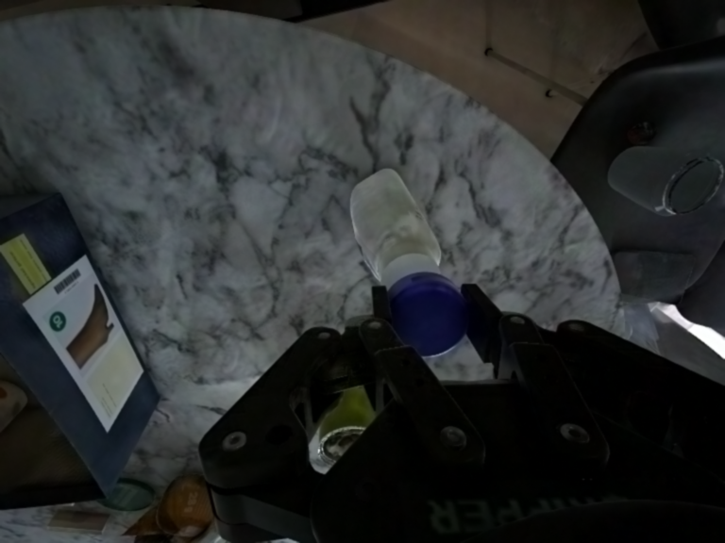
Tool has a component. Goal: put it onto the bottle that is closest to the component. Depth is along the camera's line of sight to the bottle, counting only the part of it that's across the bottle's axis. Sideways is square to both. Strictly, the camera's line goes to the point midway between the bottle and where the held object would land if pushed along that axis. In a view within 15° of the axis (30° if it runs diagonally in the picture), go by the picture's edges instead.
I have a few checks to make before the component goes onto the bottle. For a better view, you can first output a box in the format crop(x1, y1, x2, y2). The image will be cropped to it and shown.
crop(350, 200, 520, 370)
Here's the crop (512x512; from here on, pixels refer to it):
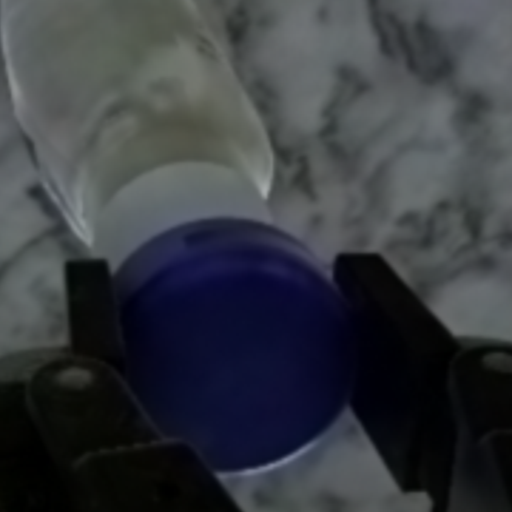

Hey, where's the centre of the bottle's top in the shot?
[182, 241]

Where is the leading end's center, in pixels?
[214, 323]

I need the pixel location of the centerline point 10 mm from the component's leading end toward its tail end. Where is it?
[225, 352]

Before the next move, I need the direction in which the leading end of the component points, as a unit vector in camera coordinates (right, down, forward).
[-0.01, -0.37, 0.93]

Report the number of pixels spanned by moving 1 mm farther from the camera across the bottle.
4.1

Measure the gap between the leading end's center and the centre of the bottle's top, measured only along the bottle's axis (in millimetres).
34.6

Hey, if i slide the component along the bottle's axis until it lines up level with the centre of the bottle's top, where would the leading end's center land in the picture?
[175, 218]

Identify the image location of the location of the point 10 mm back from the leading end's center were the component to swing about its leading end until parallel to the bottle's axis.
[228, 361]

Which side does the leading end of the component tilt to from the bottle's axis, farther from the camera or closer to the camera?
Farther

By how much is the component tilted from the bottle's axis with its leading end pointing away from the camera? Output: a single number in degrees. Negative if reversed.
+10

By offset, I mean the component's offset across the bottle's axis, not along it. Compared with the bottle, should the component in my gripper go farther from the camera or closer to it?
It should go farther from the camera.

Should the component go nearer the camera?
No
